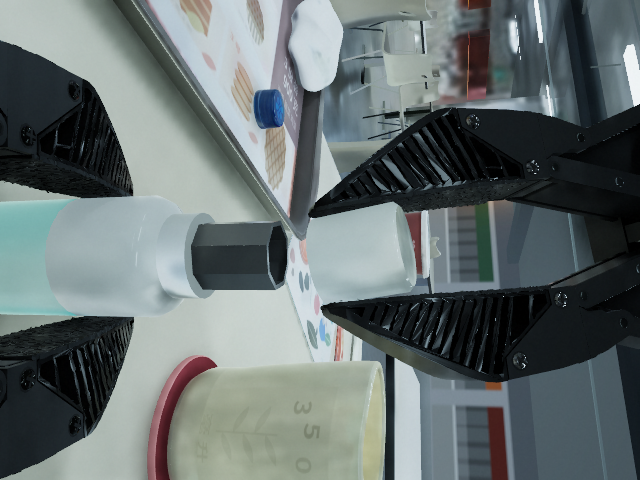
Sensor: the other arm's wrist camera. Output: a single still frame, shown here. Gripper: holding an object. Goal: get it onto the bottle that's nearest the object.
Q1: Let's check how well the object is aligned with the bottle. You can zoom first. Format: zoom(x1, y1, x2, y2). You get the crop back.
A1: zoom(250, 180, 480, 410)
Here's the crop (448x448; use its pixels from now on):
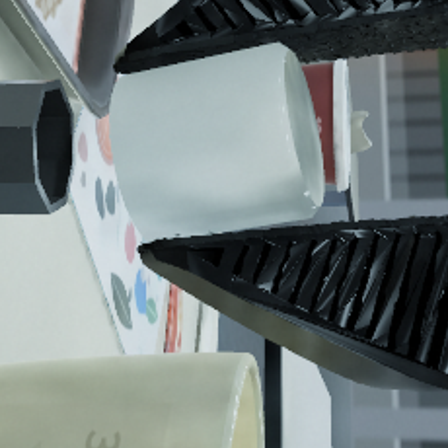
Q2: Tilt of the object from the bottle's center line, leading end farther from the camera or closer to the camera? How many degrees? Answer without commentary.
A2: Farther, 5 degrees
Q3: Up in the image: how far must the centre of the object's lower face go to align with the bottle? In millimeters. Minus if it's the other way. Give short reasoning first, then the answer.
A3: Leading end at (142, 158), bottle at (55, 145)
Gap along the axis ≈ 12.5 mm
Pushed straight on, it lands at (67, 158)
Its miss has a component of 13.1 px down in the image
Scale that way ≈ 6.29 px/mm
Offset = 13.1 / 6.29 = 2.1 mm
Answer: 2.1
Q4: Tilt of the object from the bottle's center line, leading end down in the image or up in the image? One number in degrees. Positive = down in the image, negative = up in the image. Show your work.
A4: Leading end at (142, 158)
20 mm back along its center line: (264, 135)
If it were straight, that would be at (267, 157)
The difference has a component of 21.7 px up in the image
At about 6.52 px/mm, that's 21.7 / 6.52 = 3.3 mm
Its rear end leans asin(3.3 / 20) = 9° that way, so its leading end points down in the image
Answer: 9
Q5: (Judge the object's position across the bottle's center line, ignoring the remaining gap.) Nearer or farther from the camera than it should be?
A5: farther
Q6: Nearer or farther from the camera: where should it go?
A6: nearer
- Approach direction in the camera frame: [-0.97, 0.02, 0.24]
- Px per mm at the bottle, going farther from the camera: 2.0
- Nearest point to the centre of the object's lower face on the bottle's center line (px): (132, 145)
